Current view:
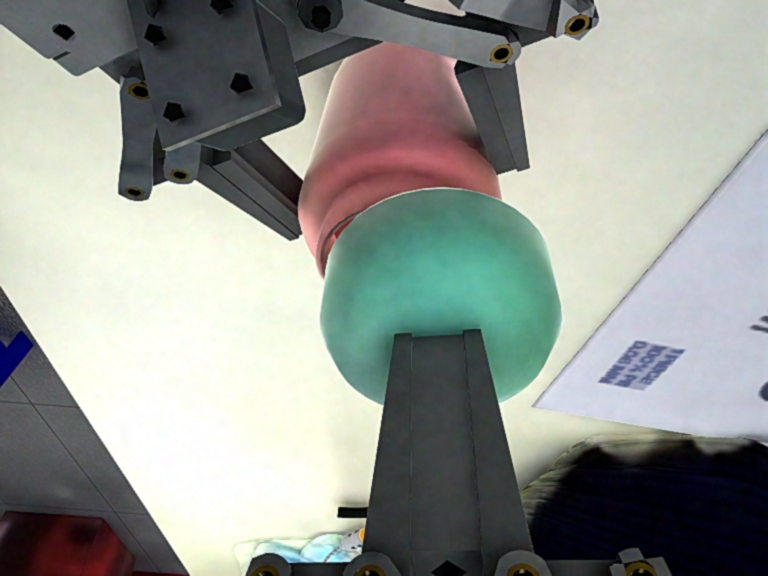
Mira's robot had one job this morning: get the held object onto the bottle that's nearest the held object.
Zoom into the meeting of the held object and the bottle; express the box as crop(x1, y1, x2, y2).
crop(280, 70, 720, 510)
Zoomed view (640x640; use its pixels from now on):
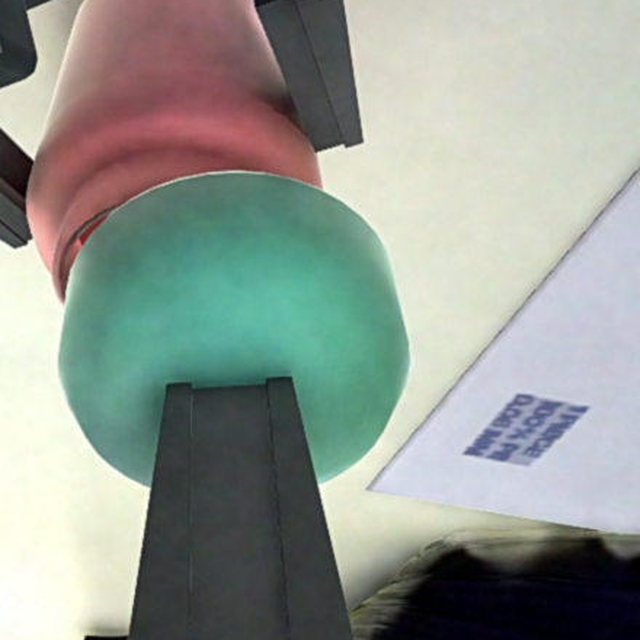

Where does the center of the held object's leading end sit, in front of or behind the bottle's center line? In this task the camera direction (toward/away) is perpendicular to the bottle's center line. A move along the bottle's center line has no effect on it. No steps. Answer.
in front

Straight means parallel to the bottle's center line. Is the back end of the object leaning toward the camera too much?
Yes

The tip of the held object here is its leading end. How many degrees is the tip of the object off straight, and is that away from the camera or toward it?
4°, away from the camera
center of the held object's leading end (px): x=227, y=299
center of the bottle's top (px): x=169, y=284
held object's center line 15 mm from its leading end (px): x=229, y=344
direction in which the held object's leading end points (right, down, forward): [0.05, -0.67, 0.74]
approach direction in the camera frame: [0.06, -0.72, 0.70]
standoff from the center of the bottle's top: 8 mm
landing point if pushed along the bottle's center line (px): x=227, y=276
